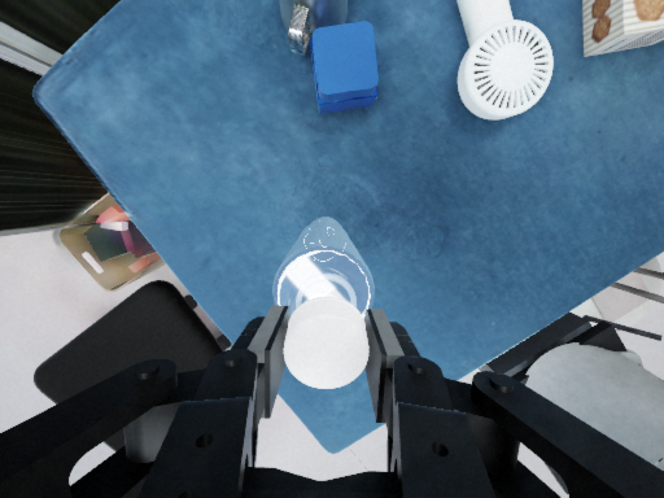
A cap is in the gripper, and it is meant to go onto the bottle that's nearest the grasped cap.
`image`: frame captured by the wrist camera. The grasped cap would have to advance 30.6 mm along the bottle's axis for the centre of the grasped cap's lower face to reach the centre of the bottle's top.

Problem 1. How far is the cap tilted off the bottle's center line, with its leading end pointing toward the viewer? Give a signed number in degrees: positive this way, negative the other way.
5
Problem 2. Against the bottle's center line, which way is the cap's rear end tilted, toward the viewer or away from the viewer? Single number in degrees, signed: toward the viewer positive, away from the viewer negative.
-5
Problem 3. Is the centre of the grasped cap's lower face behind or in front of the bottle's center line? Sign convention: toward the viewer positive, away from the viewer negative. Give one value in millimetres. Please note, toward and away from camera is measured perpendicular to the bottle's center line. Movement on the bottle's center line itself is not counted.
0.0
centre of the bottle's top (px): (326, 304)
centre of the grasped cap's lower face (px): (326, 332)
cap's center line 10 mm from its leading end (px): (326, 346)
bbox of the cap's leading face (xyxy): [287, 296, 365, 365]
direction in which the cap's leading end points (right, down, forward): [-0.01, -0.27, 0.96]
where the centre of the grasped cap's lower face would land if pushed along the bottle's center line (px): (326, 304)
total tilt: 5°
